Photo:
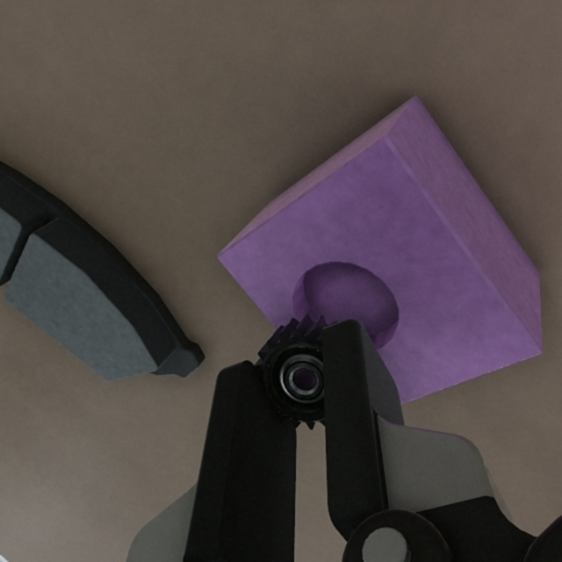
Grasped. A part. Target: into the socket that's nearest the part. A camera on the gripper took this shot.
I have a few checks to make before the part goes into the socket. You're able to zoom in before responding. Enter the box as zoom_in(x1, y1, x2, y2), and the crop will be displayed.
zoom_in(250, 200, 500, 450)
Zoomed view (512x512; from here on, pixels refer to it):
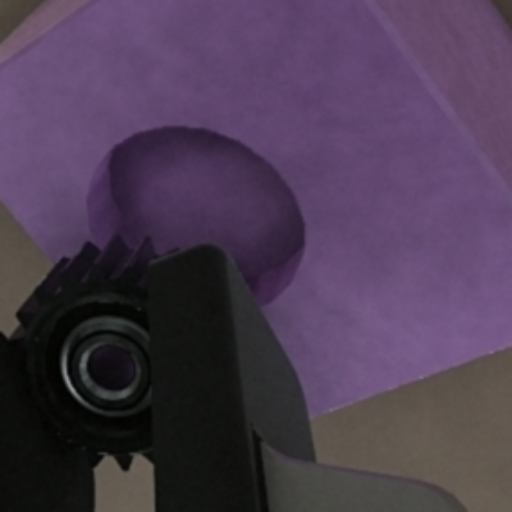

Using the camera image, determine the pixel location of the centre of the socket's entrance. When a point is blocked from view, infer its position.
(192, 225)

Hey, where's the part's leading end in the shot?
(132, 328)

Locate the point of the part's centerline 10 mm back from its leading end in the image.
(112, 366)

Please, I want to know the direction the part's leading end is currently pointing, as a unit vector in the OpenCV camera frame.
[0.24, -0.21, 0.95]

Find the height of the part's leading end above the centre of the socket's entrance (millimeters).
5 mm

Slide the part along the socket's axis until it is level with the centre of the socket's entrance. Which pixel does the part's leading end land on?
(147, 298)

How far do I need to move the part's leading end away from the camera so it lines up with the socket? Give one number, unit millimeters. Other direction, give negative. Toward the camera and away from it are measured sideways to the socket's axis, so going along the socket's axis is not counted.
-11

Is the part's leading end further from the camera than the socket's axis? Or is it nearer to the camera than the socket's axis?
further

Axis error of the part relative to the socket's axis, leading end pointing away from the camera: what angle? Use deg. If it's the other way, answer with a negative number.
19.4

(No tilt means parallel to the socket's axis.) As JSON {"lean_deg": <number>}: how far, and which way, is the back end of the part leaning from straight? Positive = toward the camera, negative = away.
{"lean_deg": 19.4}
